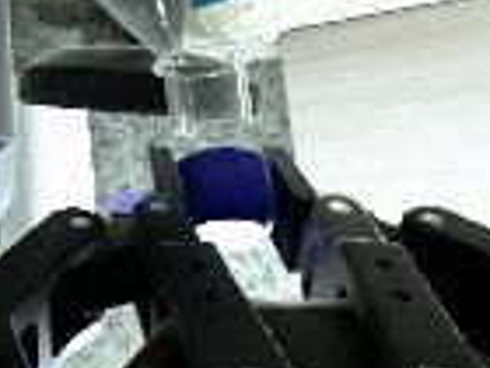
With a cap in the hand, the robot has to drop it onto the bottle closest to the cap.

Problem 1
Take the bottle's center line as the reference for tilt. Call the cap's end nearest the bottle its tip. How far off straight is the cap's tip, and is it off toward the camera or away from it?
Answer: 25.1°, away from the camera
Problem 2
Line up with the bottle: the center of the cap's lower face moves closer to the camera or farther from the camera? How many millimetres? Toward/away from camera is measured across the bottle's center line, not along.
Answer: Unclear from this view: somewhere between 17.0 mm closer and 10.0 mm farther. A closer look or another angle would help.
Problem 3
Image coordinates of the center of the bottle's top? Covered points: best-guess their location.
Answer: (211, 127)
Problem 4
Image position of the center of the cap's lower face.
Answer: (217, 174)
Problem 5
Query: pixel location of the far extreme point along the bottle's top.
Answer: (212, 134)
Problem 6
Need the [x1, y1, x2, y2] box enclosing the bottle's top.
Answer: [171, 118, 254, 135]
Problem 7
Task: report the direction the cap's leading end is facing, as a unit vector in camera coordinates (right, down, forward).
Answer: [-0.01, -0.82, 0.57]
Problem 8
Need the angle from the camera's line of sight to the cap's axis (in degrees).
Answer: 60.2
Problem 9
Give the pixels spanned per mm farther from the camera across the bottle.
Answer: 0.5
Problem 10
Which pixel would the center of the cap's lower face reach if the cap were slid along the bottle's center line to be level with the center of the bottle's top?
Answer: (211, 126)
